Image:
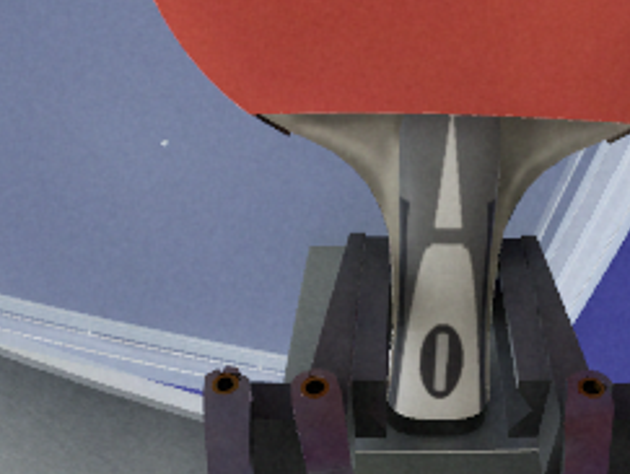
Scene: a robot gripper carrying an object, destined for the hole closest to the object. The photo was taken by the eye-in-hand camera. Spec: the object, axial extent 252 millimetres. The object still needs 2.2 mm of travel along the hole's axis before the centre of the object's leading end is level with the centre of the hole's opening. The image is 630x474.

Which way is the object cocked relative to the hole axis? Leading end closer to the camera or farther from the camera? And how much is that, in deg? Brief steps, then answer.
Leading end at (437, 395)
50 mm back along its center line: (443, 273)
If it were straight, that would be at (441, 286)
The difference has a component of 14.1 px farther from the camera
At about 2.38 px/mm, that's 14.1 / 2.38 = 5.9 mm
Its tail end leans asin(5.9 / 50) = 7° that way, so its leading end points closer to the camera
So: closer, 7°
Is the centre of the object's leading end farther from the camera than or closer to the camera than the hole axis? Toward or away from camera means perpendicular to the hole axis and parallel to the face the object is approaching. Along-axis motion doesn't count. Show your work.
Leading end at (437, 395), hole at (435, 406)
Gap along the axis ≈ 2.2 mm
Pushed straight in, it lands at (437, 399)
Its miss has a component of 7.4 px farther from the camera
Scale that way ≈ 2.37 px/mm
Offset = 7.4 / 2.37 = 3.1 mm
So: farther
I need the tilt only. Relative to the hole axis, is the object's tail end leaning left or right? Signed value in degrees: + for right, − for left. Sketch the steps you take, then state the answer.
Leading end at (437, 395)
50 mm back along its center line: (443, 273)
If it were straight, that would be at (441, 286)
The difference has a component of 2.0 px right
At about 3.54 px/mm, that's 2.0 / 3.54 = 0.6 mm
Its tail end leans asin(0.6 / 50) = 1° that way, so its leading end points left
So: 1
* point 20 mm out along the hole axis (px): (436, 368)
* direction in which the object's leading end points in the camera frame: [-0.03, 0.81, 0.58]
